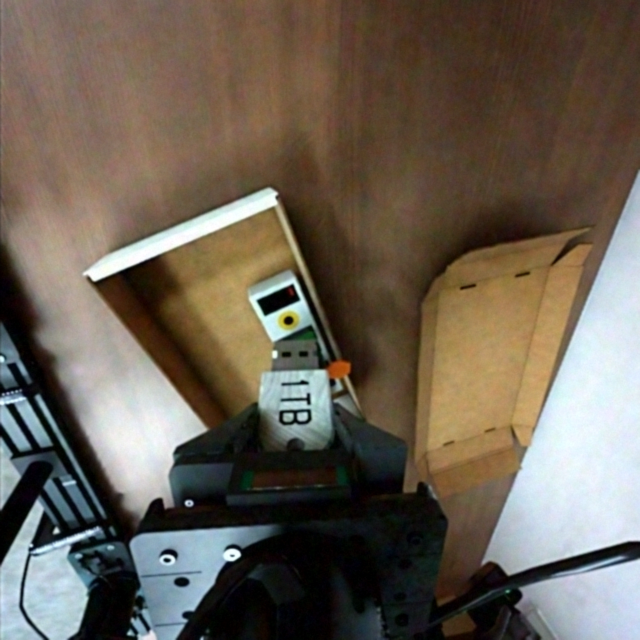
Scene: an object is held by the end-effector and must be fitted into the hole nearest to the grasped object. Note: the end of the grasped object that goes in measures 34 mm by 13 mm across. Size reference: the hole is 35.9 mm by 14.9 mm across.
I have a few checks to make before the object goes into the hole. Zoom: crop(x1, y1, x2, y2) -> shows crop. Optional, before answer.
crop(210, 220, 470, 480)
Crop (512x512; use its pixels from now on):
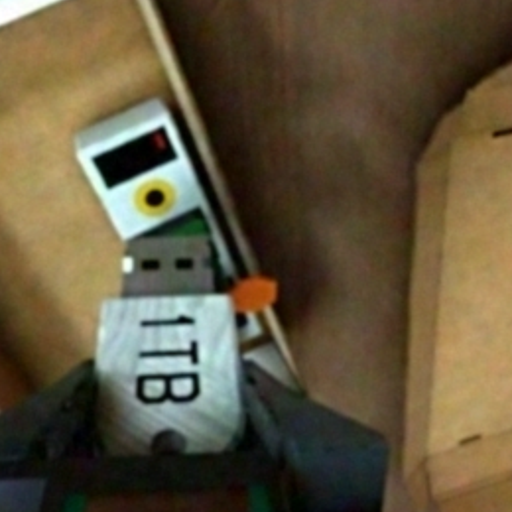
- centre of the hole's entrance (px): (135, 157)
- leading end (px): (167, 246)
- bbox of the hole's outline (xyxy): [95, 128, 174, 186]
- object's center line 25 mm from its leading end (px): (168, 289)
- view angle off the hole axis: 24°
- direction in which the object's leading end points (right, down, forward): [-0.07, -0.59, 0.80]
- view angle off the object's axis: 41°
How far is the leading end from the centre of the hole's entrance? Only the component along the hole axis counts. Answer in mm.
Unclear from this far: about 66 to 101 mm. A closer look would help.
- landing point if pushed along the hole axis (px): (135, 158)
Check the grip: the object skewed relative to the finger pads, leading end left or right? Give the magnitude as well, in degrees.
0°
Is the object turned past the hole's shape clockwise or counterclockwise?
clockwise
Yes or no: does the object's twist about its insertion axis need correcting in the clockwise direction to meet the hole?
No
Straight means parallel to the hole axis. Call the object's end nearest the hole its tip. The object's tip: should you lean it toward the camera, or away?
away
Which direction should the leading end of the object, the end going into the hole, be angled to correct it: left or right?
left
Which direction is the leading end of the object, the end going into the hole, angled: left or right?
right
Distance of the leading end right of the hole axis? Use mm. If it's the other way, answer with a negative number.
-0.3
